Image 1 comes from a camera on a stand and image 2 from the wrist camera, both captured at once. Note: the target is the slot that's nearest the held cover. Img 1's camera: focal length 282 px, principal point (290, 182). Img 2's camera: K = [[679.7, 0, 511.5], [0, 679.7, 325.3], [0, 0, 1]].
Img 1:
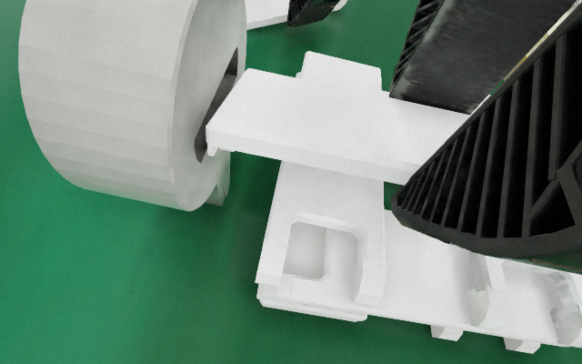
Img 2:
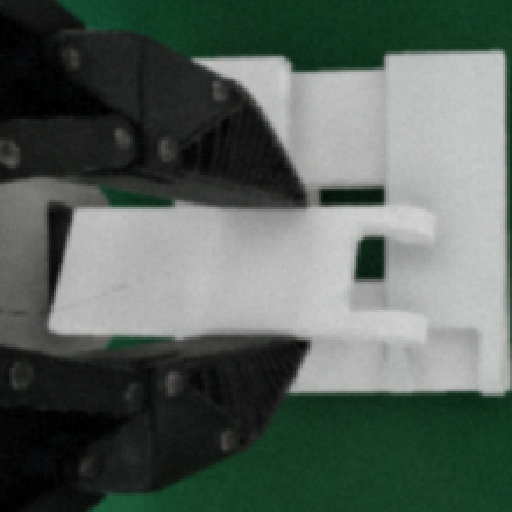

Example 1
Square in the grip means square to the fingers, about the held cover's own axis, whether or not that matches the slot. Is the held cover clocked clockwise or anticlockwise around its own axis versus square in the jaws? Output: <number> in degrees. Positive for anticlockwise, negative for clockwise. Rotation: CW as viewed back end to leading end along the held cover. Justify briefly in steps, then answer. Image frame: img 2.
Across its leading end, its midline runs from (55, 334) to (84, 212)
Square in the fingers, that would run from (72, 336) to (67, 207)
So it's rolled about 20° clockwise
So: -20
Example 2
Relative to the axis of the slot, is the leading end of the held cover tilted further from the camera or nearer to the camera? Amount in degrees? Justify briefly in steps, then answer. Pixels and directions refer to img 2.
Leading end at (70, 271)
50 mm back along its center line: (231, 272)
If it were straight, that would be at (234, 273)
The difference has a component of 2.9 px nearer to the camera
At about 1.76 px/mm, that's 2.9 / 1.76 = 1.6 mm
Its back end leans asin(1.6 / 50) = 2° that way, so its leading end points further from the camera
So: 2 degrees further
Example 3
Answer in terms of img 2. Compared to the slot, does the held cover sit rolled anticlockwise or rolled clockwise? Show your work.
Across its leading end, its midline runs from (55, 334) to (84, 212)
Matched to the slot, that would run from (71, 336) to (69, 207)
So it's rolled about 18° clockwise
So: clockwise
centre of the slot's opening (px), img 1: (219, 101)
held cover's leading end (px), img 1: (228, 105)
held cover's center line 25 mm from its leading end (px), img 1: (317, 124)
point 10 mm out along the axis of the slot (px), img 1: (255, 109)
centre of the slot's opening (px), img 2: (62, 268)
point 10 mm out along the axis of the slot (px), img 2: (94, 269)
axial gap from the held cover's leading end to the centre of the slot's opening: 2.7 mm
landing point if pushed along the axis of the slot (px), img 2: (61, 271)
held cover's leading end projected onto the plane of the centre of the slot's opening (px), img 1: (218, 103)
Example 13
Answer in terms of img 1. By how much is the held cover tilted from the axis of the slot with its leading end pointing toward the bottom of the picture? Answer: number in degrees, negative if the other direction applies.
1
